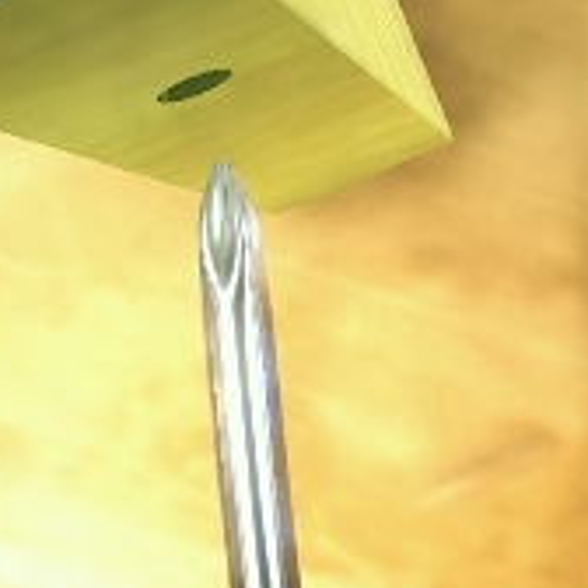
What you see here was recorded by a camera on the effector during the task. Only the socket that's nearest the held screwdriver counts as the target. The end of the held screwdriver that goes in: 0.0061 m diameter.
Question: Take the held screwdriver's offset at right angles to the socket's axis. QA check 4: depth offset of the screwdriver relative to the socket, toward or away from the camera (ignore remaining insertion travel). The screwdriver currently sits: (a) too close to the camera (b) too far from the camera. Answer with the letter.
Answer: b
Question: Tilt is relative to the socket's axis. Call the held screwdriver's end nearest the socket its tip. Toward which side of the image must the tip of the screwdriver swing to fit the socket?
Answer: Left
